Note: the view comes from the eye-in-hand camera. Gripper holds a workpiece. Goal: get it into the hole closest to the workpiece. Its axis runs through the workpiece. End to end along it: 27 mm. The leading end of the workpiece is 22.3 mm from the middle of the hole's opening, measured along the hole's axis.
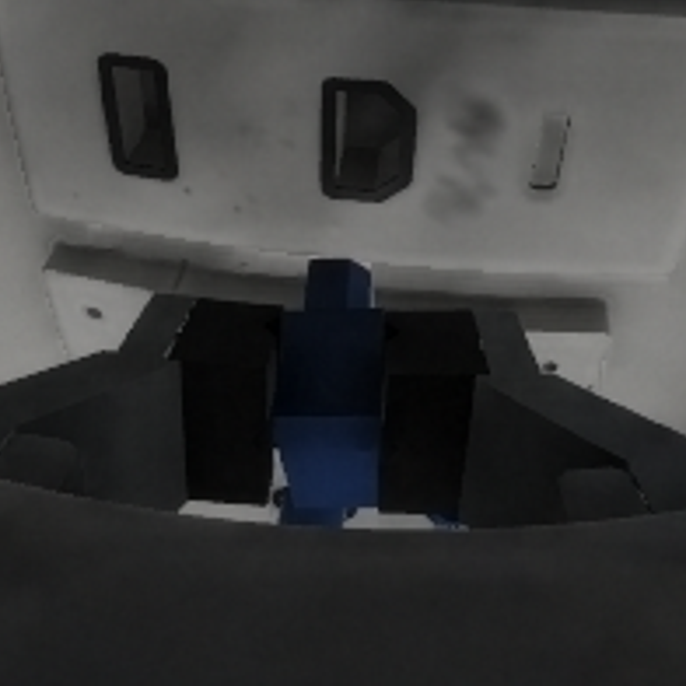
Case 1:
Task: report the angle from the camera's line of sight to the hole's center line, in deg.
37
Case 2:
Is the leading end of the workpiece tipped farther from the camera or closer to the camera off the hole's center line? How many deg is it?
2 degrees farther
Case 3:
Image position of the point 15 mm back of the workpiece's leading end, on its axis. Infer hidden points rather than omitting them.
x=340, y=388
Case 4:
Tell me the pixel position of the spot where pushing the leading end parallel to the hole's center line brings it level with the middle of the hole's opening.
x=363, y=202
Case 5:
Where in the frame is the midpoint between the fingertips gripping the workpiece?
x=332, y=354
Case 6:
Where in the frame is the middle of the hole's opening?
x=367, y=144
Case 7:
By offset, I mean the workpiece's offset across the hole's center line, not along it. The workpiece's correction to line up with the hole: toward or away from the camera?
Toward
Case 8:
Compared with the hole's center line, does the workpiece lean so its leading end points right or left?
left
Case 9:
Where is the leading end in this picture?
x=345, y=303
